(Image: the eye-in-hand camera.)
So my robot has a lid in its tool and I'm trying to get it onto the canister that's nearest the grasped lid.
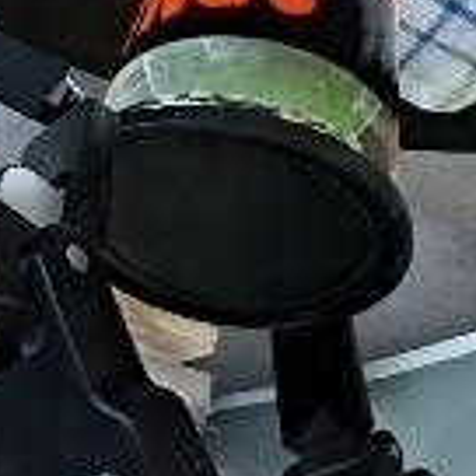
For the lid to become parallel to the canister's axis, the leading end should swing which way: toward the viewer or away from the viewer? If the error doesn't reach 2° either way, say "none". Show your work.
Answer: Leading end at [228, 230]
10 mm back along its center line: [220, 267]
If it were straight, that would be at [220, 269]
The difference has a component of 1.3 px toward the viewer
At about 1.98 px/mm, that's 1.3 / 1.98 = 0.7 mm
Its rear end leans asin(0.7 / 10) = 4° that way, so its leading end points away from the viewer
Answer: Toward

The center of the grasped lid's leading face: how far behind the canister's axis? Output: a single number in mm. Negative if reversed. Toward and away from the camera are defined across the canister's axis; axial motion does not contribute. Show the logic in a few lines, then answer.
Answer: Leading end at [228, 230], canister at [233, 212]
Gap along the axis ≈ 4.8 mm
Pushed straight on, it lands at [232, 212]
Its miss has a component of 0.3 px toward the viewer
Scale that way ≈ 2.22 px/mm
Offset = 0.3 / 2.22 = 0.1 mm
Answer: -0.1
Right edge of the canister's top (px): [393, 242]
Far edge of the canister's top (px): [219, 279]
